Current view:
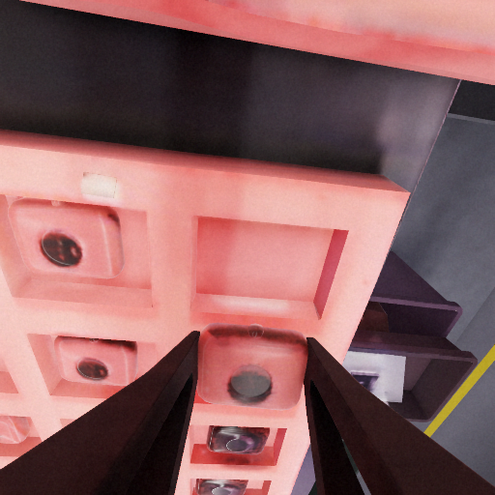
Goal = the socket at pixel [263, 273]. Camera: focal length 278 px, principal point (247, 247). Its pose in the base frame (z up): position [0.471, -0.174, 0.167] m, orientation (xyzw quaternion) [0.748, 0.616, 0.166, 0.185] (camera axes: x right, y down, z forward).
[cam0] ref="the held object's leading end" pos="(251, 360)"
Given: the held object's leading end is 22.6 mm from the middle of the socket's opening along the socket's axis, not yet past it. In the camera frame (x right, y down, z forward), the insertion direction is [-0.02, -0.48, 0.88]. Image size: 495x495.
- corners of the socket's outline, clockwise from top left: (190, 214), (349, 229), (320, 320), (189, 311)
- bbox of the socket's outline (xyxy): [189, 214, 349, 320]
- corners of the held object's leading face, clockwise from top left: (201, 318), (309, 329), (296, 396), (198, 387)
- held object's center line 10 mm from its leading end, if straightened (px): (252, 382)
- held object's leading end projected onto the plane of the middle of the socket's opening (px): (249, 319)
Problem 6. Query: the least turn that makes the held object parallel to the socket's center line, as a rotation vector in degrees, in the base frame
[-2, 9, 0]
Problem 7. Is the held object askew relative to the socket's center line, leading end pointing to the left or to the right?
right
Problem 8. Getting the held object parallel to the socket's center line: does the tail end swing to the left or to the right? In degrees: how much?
right, 2°
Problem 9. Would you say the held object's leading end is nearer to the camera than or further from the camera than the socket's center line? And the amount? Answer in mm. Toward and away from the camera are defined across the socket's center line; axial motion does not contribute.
further, 25.6 mm
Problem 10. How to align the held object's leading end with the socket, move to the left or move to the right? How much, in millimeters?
right, 7.6 mm
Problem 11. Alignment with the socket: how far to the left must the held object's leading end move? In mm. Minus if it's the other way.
-7.6
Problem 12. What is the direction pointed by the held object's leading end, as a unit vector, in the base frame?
[0.15, 0.03, -0.99]
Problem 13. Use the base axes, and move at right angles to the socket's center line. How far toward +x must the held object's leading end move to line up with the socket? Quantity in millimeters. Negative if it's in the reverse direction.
-24.5
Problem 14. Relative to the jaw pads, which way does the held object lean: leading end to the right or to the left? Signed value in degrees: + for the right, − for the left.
0
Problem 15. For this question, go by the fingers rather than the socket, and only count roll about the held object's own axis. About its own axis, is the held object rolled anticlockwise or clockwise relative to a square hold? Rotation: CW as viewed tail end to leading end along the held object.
clockwise
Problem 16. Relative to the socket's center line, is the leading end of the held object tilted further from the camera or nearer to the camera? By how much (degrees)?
further, 8°
